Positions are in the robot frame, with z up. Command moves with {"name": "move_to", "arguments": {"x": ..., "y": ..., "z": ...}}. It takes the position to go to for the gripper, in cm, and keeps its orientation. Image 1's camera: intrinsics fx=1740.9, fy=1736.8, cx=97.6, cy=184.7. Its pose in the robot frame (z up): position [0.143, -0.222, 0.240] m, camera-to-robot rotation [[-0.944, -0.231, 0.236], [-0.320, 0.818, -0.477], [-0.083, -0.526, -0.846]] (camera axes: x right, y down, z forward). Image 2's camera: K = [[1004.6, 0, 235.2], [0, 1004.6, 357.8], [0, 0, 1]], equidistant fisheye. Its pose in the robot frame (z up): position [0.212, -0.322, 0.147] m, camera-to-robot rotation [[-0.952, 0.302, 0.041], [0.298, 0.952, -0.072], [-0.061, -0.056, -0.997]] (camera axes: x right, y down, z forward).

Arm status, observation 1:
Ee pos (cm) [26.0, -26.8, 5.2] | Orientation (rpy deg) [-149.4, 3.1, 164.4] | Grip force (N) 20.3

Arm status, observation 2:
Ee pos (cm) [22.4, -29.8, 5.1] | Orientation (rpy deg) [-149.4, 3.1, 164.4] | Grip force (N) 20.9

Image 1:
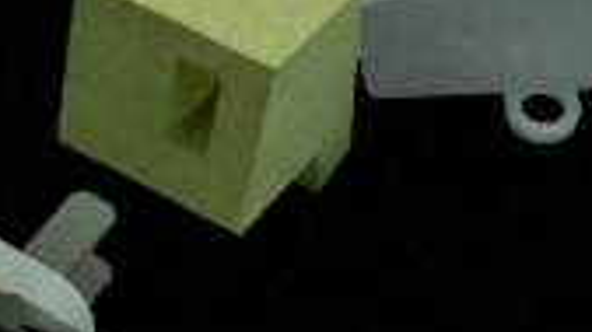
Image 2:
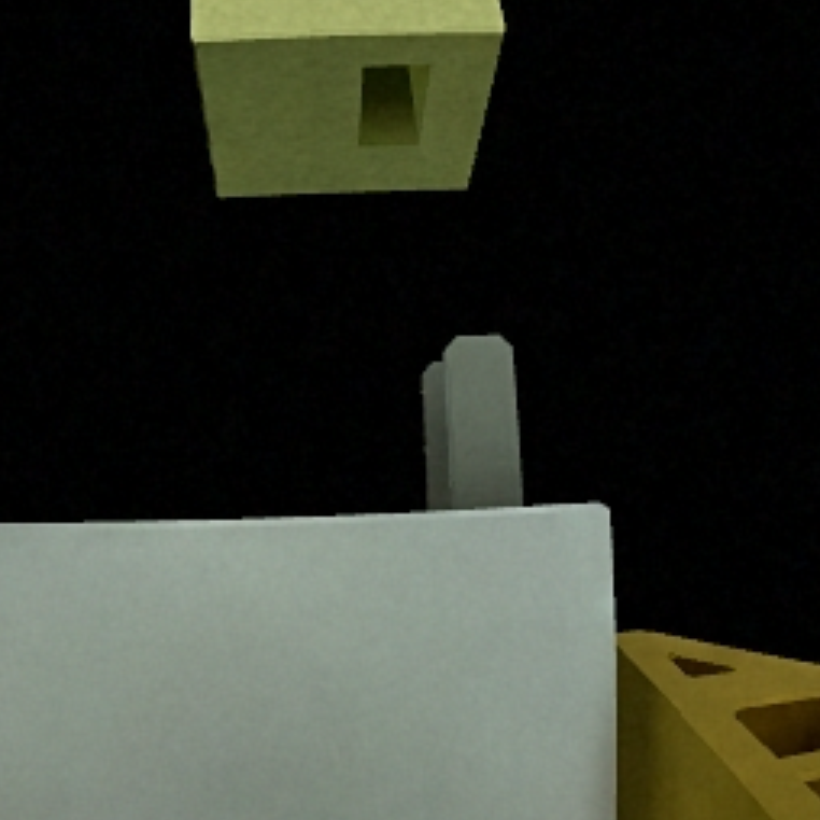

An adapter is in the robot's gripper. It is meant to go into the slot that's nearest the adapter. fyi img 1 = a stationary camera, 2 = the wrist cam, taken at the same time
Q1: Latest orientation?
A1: [-149.4, 3.1, 164.4]
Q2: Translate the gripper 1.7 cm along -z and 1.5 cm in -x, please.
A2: {"name": "move_to", "arguments": {"x": 20.9, "y": -29.8, "z": 3.4}}
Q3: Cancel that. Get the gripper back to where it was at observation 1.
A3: {"name": "move_to", "arguments": {"x": 26.0, "y": -26.8, "z": 5.2}}
